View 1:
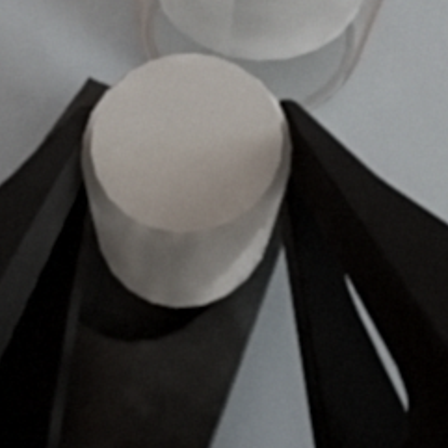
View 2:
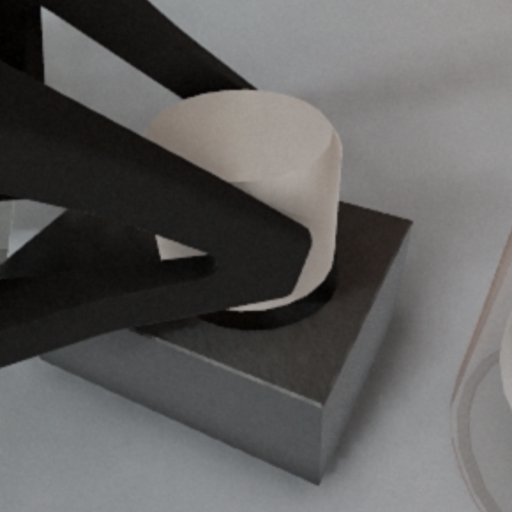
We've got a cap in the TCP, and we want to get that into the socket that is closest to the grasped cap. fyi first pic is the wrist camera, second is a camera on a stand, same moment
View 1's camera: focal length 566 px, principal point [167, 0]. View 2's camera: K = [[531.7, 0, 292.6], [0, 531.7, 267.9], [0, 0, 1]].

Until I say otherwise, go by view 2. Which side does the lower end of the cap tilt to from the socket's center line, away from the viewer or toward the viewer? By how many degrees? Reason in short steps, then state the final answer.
If it were straight, the cap would be seen about 47° from end-on
It's seen about 48° from end-on
Its top leans 48 - 47 = 1° away from the viewer, so its lower end points toward the viewer
So: Toward, 1 deg

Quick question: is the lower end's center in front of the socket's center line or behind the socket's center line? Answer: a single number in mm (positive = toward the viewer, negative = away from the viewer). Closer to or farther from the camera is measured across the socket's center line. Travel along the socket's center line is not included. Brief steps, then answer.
View 2: lower end at [247, 249], socket at [253, 265]
View 1: lower end at [184, 206], socket at [142, 231]
Let g be the gap along the axis, d the offset away from view 2's camera, and s the offset to the right in view 2
s ≈ -1.1 mm
In view 2 it looks 3.6 mm out along the axis: 0.71 g + 0.7 d = 3.6
In view 1 it looks 9.0 mm across the axis (right is positive): -1.0 d + 0.01 s = 9.0
Solving: g = 14.0 mm, d = -9.0 mm
So: 9.0

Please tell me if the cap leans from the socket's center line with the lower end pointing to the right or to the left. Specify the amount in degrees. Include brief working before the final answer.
Lower end at [247, 249]
20 mm back along its center line: [240, 172]
If it were straight, that would be at [240, 173]
The difference has a component of 0.2 px to the right
At about 5.22 px/mm, that's 0.2 / 5.22 = 0.0 mm
Its top leans asin(0.0 / 20) = 0° that way
So: 0 deg
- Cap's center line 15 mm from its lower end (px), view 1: [185, 173]
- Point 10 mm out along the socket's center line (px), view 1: [140, 213]
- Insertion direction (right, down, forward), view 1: [-0.01, 0.69, 0.73]
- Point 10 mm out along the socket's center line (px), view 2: [251, 235]
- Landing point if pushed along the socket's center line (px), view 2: [252, 292]
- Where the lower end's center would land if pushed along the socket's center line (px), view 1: [182, 233]
